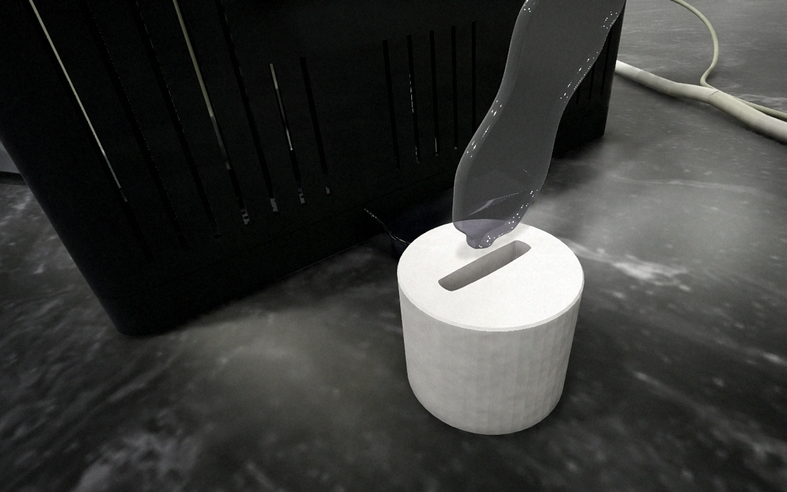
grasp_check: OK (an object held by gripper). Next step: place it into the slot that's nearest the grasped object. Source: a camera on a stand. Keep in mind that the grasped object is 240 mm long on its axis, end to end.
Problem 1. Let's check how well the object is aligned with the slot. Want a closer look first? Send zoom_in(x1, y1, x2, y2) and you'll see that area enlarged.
zoom_in(240, 0, 640, 400)
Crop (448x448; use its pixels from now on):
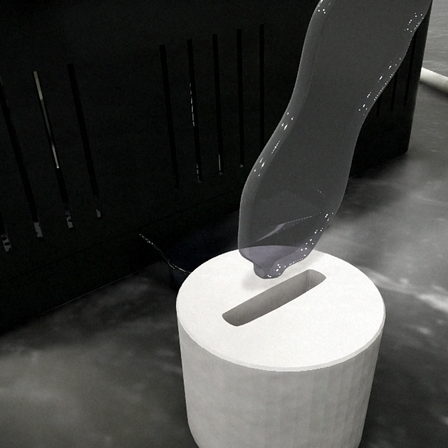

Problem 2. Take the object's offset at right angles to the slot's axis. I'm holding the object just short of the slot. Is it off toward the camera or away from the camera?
It's off away from the camera.

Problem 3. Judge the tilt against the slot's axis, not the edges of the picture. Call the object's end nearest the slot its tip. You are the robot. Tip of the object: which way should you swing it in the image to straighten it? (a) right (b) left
a

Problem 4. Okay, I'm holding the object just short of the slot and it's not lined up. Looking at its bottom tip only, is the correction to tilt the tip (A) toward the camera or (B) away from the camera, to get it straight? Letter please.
B

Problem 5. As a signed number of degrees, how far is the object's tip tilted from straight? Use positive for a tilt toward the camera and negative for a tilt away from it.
+13°
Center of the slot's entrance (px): (276, 296)
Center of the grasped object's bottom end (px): (265, 277)
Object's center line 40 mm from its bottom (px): (348, 81)
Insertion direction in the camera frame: [0.09, 0.83, 0.56]
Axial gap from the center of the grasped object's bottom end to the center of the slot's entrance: 2.1 mm
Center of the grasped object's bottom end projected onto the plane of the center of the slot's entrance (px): (265, 285)
